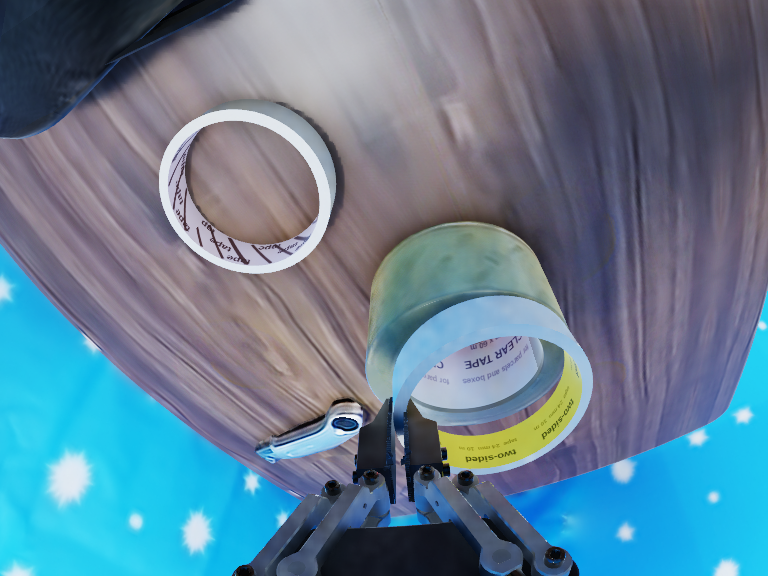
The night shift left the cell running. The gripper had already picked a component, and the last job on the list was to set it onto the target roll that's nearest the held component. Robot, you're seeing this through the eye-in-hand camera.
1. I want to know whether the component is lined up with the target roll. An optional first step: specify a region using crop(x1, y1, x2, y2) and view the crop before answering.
crop(240, 106, 710, 576)
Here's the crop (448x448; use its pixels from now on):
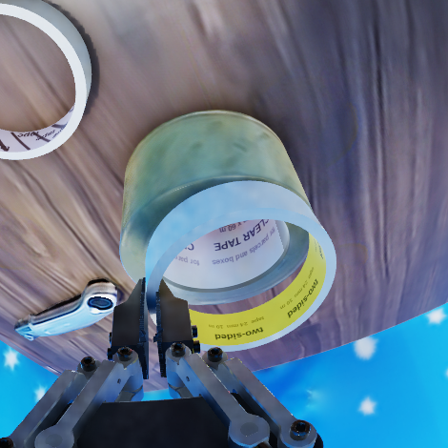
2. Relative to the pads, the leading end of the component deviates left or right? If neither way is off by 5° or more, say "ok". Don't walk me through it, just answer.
ok
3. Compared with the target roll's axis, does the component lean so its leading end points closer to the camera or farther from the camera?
farther
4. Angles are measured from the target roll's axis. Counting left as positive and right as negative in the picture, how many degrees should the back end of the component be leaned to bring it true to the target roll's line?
5°
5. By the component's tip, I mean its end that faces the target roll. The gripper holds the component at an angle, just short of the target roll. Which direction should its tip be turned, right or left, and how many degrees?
Right, 5 degrees
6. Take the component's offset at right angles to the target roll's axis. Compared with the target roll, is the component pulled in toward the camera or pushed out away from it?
Pulled in
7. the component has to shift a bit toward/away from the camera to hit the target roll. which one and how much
away, 11 mm
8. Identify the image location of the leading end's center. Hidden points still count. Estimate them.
(235,260)
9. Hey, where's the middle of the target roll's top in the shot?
(220,254)
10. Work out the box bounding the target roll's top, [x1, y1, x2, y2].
[120, 178, 316, 305]
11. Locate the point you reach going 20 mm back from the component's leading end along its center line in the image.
(243,286)
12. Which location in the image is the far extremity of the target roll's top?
(229,303)
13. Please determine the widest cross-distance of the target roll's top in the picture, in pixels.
198 px
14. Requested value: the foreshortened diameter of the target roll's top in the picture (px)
124 px
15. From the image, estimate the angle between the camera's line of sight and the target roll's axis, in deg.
53°
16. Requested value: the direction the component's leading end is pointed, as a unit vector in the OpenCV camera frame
[0.00, -0.44, 0.90]
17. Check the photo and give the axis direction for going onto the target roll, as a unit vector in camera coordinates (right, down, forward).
[0.02, -0.63, 0.77]
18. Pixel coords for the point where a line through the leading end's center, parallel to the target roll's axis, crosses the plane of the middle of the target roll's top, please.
(231,239)
